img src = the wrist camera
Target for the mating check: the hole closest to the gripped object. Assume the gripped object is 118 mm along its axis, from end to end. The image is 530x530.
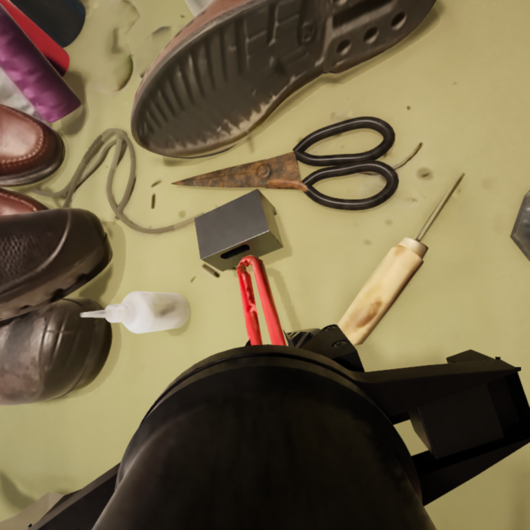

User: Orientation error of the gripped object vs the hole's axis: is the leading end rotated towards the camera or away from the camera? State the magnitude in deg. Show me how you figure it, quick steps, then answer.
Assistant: If it were straight, the gripped object would be seen about 63° from end-on
It's seen about 61° from end-on
Its rear end leans 63 - 61 = 2° towards the camera, so its leading end points away from the camera
=> away, 2°
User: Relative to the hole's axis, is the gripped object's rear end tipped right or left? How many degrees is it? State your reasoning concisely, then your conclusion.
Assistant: Leading end at [247, 256]
50 mm back along its center line: [259, 318]
If it were straight, that would be at [261, 318]
The difference has a component of 1.8 px left
At about 1.44 px/mm, that's 1.8 / 1.44 = 1.2 mm
Its rear end leans asin(1.2 / 50) = 1° that way, so its leading end points right
=> left, 1°
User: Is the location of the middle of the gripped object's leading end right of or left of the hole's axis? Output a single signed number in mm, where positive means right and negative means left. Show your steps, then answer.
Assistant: Leading end at [247, 256], hole at [234, 252]
Gap along the axis ≈ 3.2 mm
Pushed straight in, it lands at [246, 252]
Its miss has a component of 11.1 px right
Scale that way ≈ 1.31 px/mm
Offset = 11.1 / 1.31 = 8.5 mm
=> 8.5
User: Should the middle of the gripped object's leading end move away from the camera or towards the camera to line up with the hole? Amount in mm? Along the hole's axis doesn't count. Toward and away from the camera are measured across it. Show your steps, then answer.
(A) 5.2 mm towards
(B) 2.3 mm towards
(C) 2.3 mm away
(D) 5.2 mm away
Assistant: Leading end at [247, 256], hole at [234, 252]
Gap along the axis ≈ 3.2 mm
Pushed straight in, it lands at [246, 252]
Its miss has a component of 3.2 px away from the camera
Scale that way ≈ 0.61 px/mm
Offset = 3.2 / 0.61 = 5.2 mm
=> A
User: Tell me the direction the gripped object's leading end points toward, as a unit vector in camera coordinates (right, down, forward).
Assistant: [-0.20, -0.87, 0.45]
